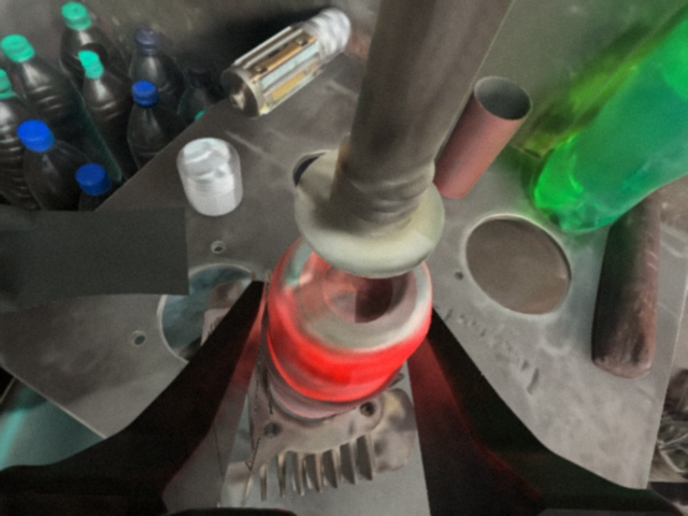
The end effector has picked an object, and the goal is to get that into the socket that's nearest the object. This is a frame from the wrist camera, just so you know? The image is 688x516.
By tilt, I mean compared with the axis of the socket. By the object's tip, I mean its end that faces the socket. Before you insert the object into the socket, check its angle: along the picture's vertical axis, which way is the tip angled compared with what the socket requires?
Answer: Up
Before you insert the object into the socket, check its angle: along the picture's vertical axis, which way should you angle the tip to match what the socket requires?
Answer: Down
